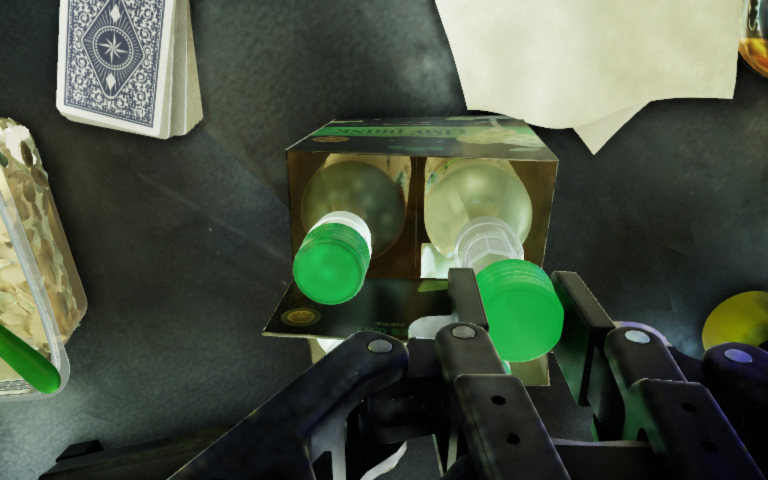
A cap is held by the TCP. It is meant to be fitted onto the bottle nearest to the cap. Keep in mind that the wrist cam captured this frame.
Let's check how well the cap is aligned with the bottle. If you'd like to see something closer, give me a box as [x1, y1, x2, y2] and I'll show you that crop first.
[420, 190, 580, 350]
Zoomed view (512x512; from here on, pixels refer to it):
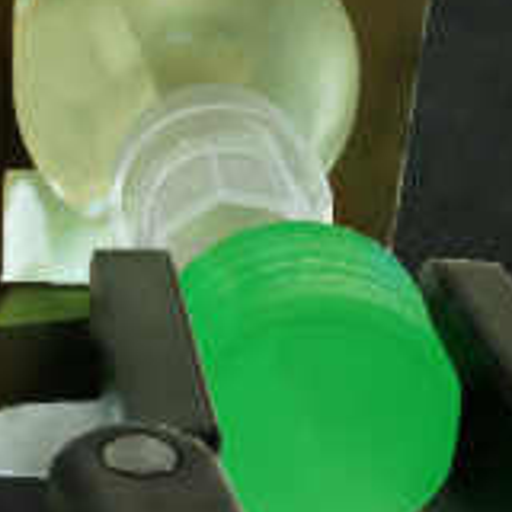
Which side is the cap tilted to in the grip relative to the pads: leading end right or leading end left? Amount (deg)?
right, 0.8°
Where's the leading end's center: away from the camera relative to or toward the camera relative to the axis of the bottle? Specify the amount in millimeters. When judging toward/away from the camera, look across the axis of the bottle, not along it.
toward, 2.7 mm
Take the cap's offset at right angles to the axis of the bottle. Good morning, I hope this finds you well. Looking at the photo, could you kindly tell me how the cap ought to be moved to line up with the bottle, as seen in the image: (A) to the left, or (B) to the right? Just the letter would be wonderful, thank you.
A
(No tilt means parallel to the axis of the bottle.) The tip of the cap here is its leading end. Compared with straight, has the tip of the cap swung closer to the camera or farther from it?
closer
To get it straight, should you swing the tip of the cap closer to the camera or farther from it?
farther
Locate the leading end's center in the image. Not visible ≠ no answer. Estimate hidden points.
(285, 336)
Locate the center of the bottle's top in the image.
(236, 276)
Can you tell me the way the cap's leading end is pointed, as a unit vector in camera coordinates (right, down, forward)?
[0.05, -0.37, 0.93]
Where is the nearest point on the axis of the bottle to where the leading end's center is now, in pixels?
(261, 369)
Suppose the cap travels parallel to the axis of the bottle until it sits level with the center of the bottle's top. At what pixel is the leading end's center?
(257, 246)
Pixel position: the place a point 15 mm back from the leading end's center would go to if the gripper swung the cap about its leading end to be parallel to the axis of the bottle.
(309, 412)
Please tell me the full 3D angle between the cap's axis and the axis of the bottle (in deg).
1.9°
